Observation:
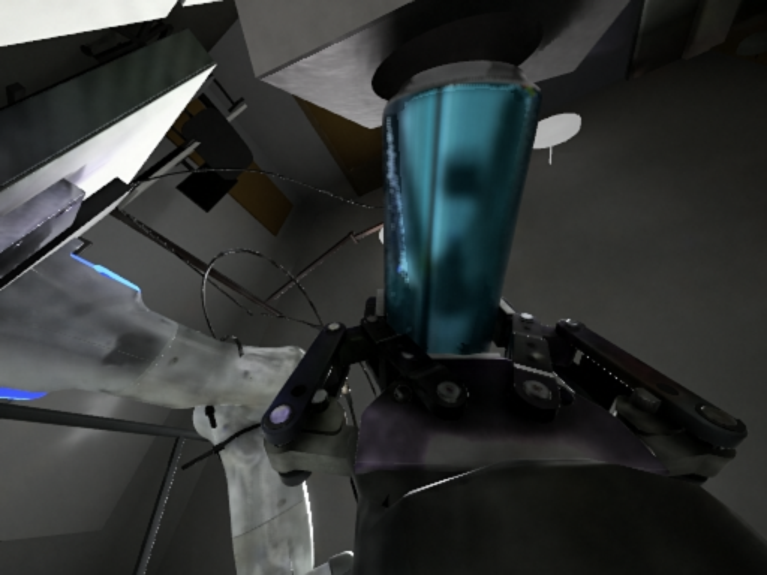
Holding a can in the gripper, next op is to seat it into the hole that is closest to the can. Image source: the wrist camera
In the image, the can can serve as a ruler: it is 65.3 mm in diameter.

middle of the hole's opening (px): [448, 71]
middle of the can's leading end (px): [458, 89]
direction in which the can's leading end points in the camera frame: [-0.01, -0.92, -0.40]
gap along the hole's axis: 7.3 mm
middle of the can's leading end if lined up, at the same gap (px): [449, 92]
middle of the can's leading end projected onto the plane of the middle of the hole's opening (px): [457, 67]
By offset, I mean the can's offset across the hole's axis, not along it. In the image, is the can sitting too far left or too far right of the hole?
Right
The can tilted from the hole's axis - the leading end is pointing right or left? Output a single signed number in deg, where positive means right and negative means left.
8
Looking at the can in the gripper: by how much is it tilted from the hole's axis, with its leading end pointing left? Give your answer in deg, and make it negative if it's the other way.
-8
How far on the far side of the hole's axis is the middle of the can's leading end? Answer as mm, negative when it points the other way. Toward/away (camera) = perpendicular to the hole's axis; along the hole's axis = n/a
-1.4
